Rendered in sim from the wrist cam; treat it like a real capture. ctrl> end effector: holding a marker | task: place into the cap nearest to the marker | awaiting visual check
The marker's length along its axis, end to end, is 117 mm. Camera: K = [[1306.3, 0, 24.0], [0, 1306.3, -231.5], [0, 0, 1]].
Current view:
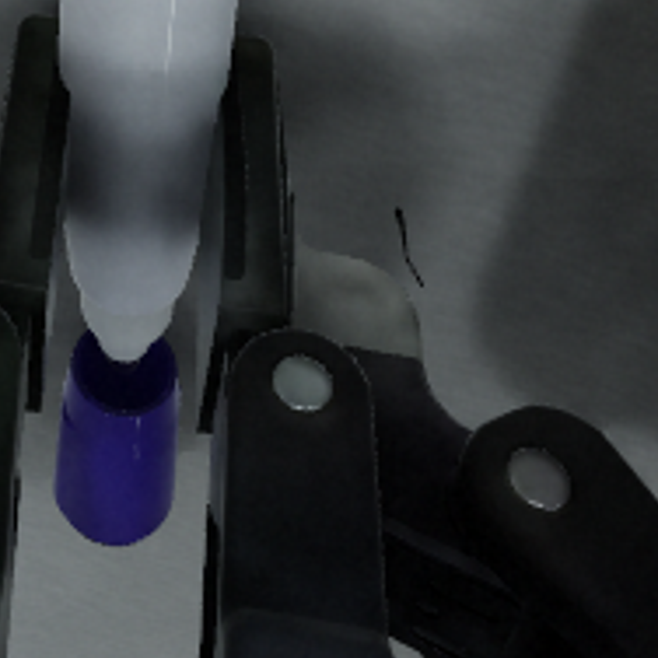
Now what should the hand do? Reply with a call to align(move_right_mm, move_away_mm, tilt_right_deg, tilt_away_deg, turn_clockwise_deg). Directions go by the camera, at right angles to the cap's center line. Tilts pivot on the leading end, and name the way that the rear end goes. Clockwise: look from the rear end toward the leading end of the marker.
align(-0.2, 0.0, 1, 2, 0)
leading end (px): (125, 364)
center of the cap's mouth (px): (124, 365)
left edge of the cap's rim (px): (78, 359)
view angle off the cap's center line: 32°
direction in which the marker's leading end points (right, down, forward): [0.00, 0.82, 0.58]
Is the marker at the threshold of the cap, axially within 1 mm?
yes
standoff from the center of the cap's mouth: 0.02 cm
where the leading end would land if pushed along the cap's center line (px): (125, 365)
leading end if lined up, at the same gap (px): (124, 364)
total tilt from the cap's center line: 2°
